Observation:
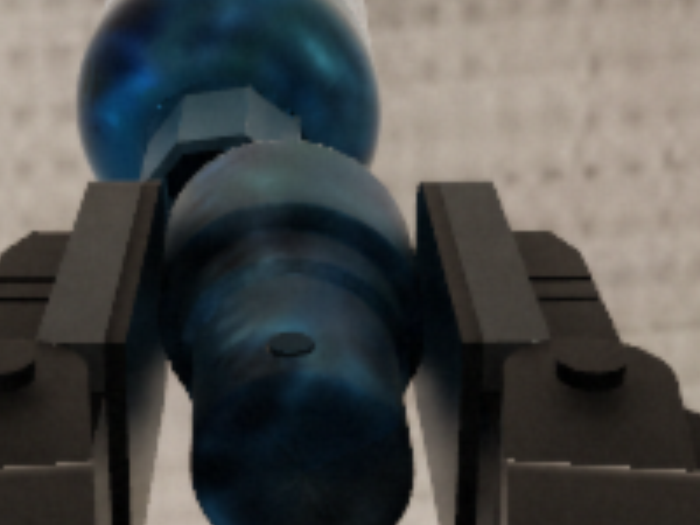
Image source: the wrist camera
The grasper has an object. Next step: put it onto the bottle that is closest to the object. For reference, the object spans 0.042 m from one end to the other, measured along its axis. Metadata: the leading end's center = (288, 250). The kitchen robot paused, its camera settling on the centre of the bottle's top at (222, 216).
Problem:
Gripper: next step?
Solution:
Move the object 7 mm left and 2 mm away from the camera. Then push it straight on.
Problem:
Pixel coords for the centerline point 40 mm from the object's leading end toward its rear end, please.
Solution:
(288, 461)
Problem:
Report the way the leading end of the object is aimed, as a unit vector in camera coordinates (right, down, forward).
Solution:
[-0.01, -0.35, 0.93]
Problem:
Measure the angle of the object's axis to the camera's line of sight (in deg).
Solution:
24°
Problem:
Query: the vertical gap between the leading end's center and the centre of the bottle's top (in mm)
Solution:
14 mm
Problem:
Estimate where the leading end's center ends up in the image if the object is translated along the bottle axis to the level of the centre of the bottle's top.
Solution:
(287, 198)
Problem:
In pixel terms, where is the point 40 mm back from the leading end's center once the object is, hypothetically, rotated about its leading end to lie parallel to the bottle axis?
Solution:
(293, 456)
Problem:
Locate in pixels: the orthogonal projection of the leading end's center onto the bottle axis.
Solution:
(219, 270)
